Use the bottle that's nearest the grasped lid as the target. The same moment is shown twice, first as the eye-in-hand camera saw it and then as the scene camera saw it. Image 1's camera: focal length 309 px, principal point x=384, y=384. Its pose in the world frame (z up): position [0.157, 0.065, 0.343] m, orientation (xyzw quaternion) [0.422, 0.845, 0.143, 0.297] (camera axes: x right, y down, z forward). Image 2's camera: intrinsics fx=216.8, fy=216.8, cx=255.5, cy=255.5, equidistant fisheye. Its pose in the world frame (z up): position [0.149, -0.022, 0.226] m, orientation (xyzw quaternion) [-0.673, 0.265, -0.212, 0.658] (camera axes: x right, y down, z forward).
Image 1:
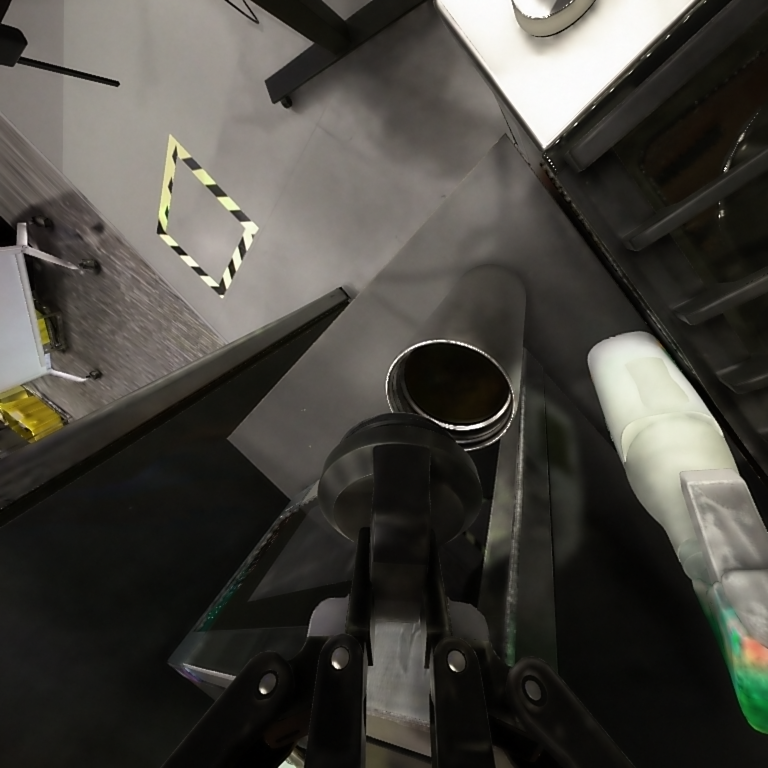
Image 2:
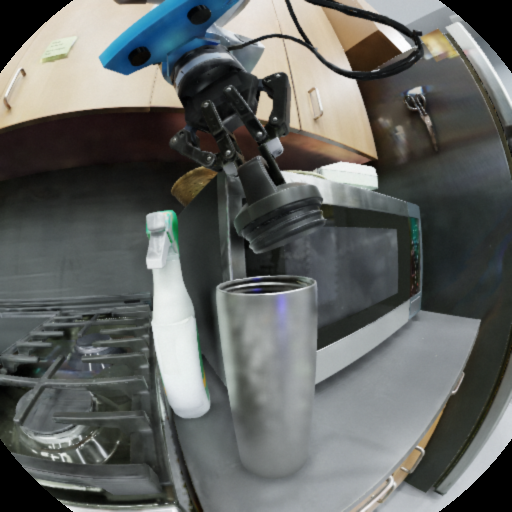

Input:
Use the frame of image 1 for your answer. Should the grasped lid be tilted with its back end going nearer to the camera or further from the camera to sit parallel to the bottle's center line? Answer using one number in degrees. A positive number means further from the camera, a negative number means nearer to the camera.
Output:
6
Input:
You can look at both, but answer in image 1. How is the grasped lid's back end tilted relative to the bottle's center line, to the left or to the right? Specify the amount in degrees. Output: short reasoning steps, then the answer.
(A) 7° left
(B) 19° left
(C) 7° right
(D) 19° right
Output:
Leading end at x=399, y=457
50 mm back along its center line: x=397, y=547
If it were straight, that would be at x=357, y=539
The difference has a component of 40.1 px to the right
At about 2.52 px/mm, that's 40.1 / 2.52 = 15.9 mm
Its back end leans asin(15.9 / 50) = 19° that way, so its leading end points to the left
Final answer: D
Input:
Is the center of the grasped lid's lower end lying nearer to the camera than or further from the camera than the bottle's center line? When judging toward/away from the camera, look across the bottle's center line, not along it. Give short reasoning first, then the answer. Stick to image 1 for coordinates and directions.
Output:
Image 1: leading end at x=399, y=457, bottle at x=445, y=400
Image 2: leading end at x=290, y=240, bottle at x=266, y=283
Let g be the gap along the axis, d the offset away from image 1's camera, and s the offset to the right in image 1
s ≈ -9.9 mm
In image 1 it looks 37.5 mm out along the axis: 0.58 g + 0.81 d + 0.04 s = 37.5
In image 2 it looks 33.2 mm out along the axis: 0.98 g + 0.14 d + 0.09 s = 33.2
Solving: g = 31.3 mm, d = 24.4 mm
Final answer: further
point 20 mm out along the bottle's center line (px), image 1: x=436, y=421
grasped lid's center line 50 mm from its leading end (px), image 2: x=267, y=185
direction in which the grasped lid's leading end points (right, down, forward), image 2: [0.37, 0.93, -0.06]
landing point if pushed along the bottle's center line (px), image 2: x=292, y=278
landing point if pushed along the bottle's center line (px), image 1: x=416, y=422
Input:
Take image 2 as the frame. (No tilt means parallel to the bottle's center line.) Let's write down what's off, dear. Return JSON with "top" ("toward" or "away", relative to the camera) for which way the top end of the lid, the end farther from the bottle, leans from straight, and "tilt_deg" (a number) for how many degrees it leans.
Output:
{"top": "away", "tilt_deg": 4}
